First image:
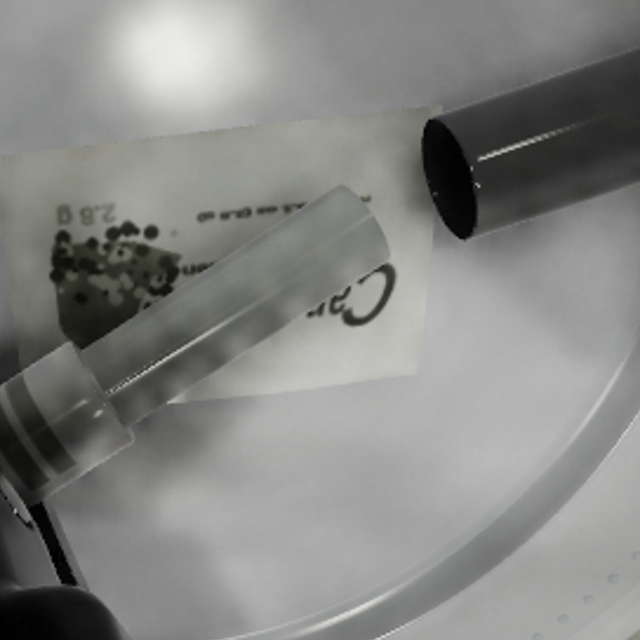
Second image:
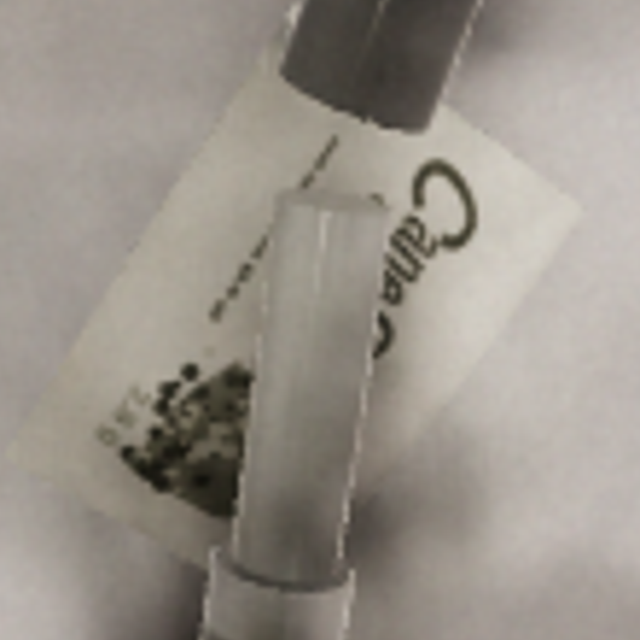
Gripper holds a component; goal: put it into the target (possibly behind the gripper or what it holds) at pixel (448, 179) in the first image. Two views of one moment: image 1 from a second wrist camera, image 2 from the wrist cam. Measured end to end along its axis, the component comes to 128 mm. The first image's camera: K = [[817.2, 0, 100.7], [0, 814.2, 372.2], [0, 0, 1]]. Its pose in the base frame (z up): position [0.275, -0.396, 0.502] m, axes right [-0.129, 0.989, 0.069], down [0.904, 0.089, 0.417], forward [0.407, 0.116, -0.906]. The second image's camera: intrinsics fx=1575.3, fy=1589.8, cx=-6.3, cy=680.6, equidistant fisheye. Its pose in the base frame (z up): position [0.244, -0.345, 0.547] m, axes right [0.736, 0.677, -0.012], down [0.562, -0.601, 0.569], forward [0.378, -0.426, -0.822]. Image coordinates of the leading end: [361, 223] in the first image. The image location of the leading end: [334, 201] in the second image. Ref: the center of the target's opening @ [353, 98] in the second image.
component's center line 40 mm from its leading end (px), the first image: [75, 407]
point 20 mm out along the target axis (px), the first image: [276, 237]
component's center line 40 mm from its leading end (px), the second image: [277, 597]
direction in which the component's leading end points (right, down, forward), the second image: [0.06, -0.88, -0.48]
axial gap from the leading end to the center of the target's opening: 10 mm
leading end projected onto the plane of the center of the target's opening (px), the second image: [373, 102]
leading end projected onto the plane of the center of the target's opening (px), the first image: [446, 195]

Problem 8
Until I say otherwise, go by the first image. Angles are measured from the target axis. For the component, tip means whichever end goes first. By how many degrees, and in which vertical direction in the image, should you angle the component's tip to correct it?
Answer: 14.5° down

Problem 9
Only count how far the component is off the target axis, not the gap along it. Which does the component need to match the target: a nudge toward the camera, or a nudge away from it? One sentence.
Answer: It needs a nudge toward the camera.

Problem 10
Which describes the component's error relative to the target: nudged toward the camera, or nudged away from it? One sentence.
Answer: It's nudged away from the camera.

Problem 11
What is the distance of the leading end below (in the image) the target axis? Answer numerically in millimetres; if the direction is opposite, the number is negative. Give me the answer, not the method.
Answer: 2

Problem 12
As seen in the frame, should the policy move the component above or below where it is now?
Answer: Above

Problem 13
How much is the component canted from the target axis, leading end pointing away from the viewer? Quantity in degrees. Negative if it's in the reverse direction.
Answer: 4.1

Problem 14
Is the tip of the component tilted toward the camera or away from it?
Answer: away

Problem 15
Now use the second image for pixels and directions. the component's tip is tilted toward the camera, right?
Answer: no

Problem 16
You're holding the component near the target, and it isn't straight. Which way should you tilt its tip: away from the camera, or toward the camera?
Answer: toward

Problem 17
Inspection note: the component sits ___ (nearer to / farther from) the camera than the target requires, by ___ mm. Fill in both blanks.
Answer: Farther from, 2 mm

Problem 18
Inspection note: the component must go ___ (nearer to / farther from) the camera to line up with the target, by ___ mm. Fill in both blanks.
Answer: Nearer to, 2 mm
